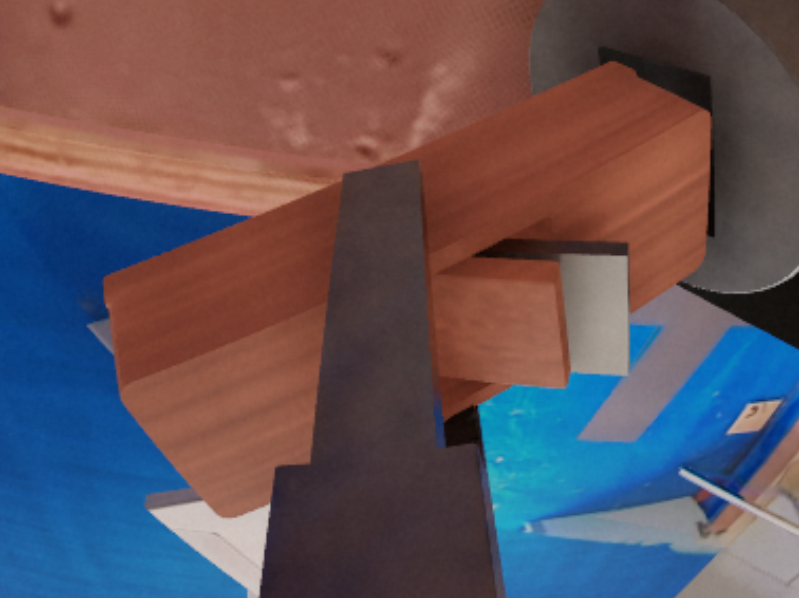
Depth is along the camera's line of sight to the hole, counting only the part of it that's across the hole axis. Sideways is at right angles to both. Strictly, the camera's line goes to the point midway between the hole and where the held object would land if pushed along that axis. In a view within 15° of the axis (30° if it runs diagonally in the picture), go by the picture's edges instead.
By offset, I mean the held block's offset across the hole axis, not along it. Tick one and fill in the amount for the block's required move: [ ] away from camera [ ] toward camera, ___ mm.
Away from camera, 2.7 mm
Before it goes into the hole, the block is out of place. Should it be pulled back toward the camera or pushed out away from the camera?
Pushed out
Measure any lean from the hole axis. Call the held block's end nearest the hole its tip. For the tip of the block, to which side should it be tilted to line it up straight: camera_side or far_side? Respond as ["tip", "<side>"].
["tip", "far_side"]
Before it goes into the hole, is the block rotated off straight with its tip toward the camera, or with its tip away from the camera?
It's rotated with its tip toward the camera.
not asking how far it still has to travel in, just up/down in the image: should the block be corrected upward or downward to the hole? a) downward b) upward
b
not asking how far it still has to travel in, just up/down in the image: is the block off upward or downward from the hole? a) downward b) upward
a
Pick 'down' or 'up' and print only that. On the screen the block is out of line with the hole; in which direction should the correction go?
up
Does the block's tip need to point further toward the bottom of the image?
No
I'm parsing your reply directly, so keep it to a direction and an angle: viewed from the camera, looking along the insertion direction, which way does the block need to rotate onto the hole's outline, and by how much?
counterclockwise 2.1°
